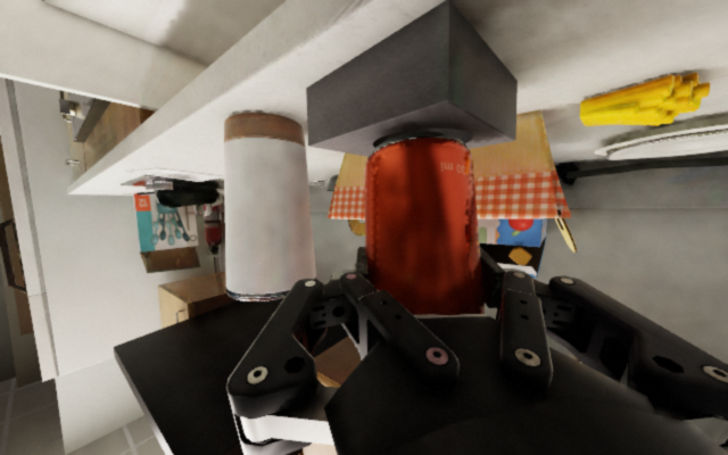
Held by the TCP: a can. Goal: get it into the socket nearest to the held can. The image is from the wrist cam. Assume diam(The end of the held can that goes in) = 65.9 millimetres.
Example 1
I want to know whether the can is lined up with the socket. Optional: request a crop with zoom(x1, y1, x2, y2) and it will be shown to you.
zoom(190, 70, 520, 400)
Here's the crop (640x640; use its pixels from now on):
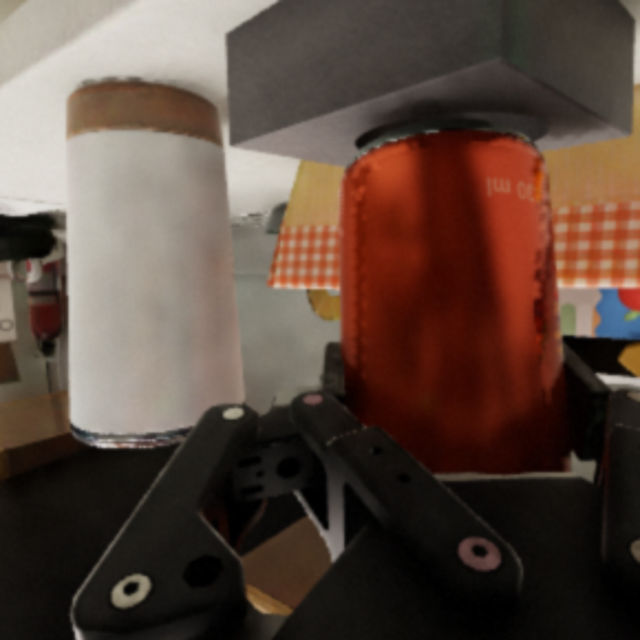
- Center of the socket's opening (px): (448, 140)
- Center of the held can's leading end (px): (437, 157)
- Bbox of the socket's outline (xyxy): [355, 111, 549, 160]
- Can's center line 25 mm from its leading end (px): (441, 230)
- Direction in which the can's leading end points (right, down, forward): [-0.02, -0.99, 0.15]
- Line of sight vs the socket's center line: 77 degrees
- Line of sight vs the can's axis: 65 degrees
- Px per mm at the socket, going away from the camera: 0.7
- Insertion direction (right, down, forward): [-0.02, -1.00, -0.08]
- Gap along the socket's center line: 9.6 mm
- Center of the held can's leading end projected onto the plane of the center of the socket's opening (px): (437, 128)
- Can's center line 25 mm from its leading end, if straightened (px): (437, 233)

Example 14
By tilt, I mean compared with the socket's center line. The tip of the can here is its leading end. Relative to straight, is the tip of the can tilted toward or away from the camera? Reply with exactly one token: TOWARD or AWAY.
AWAY

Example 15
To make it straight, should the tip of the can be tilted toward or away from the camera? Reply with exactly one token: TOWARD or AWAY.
TOWARD

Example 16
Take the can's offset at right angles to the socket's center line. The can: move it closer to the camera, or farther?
Farther

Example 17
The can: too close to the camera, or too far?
Too close

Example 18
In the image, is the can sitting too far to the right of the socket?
No

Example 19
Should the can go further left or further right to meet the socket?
right

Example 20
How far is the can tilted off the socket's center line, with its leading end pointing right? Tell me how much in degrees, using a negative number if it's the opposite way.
-2

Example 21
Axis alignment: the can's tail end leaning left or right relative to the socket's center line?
Right
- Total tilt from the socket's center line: 13 degrees
